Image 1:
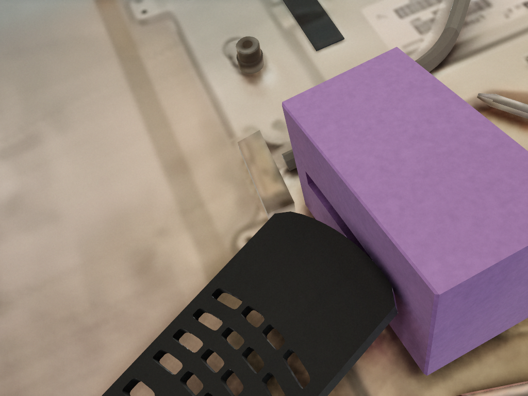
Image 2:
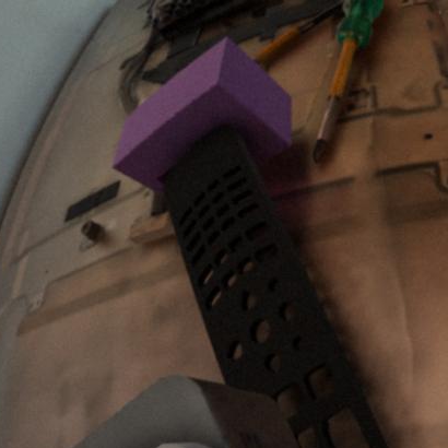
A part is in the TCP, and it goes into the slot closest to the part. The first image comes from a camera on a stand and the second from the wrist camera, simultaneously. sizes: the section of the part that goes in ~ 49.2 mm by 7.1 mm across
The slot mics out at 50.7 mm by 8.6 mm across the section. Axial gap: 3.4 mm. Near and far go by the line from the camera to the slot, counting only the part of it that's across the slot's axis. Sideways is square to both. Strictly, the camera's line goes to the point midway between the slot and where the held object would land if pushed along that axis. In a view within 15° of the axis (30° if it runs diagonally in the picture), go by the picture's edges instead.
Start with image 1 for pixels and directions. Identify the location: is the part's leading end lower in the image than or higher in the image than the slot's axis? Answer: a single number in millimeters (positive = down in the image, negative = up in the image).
4.7

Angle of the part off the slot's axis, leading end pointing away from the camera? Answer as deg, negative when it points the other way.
1

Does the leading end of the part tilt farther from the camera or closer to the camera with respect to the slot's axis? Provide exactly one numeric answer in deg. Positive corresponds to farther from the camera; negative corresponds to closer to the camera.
1

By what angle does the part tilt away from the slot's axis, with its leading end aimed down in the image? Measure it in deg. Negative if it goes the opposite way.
-19

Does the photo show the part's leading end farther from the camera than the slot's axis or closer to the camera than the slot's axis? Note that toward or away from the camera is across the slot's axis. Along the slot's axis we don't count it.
closer

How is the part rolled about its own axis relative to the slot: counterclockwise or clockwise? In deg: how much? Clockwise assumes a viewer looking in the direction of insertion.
0°

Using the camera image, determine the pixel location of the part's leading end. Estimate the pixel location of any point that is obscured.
[346, 240]

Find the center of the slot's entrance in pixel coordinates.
[342, 225]

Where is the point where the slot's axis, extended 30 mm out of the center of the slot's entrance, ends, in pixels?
[261, 268]

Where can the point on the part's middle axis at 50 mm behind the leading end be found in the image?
[233, 366]

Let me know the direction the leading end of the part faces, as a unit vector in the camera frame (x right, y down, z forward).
[0.68, -0.71, 0.17]

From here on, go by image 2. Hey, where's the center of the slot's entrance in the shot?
[191, 160]

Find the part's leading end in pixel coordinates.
[194, 150]

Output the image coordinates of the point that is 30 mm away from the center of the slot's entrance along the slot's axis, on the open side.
[185, 201]

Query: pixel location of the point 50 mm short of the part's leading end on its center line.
[219, 215]

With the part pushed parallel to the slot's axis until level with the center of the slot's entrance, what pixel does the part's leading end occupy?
[195, 146]

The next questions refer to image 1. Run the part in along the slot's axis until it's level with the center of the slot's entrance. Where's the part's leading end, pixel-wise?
[356, 235]

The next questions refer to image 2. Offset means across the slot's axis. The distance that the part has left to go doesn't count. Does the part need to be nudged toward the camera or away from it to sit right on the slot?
Away from it

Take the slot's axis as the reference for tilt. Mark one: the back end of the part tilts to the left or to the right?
right

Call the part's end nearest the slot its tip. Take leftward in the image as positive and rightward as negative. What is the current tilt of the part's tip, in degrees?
18°
